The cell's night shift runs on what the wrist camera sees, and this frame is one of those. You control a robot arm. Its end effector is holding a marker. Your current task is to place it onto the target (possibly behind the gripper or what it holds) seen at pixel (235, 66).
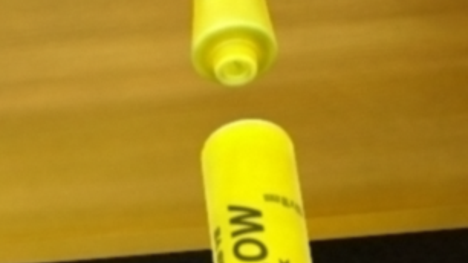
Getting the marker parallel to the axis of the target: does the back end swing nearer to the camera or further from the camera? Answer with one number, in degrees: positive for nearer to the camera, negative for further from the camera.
-0.4
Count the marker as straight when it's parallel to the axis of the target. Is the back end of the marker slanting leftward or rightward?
It slants rightward.
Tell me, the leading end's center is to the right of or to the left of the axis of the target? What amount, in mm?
Right, 0.5 mm
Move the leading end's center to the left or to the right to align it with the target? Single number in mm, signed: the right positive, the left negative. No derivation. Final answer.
-0.5
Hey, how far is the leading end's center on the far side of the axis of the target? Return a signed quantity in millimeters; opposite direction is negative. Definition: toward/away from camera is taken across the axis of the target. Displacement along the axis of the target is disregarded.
-1.7
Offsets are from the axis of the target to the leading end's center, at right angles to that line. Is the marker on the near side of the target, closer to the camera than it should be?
Yes
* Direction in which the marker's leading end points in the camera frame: [-0.05, -0.81, 0.58]
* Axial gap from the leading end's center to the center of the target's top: 24.8 mm
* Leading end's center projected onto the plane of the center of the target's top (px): (237, 60)
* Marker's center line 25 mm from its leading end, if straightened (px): (256, 250)
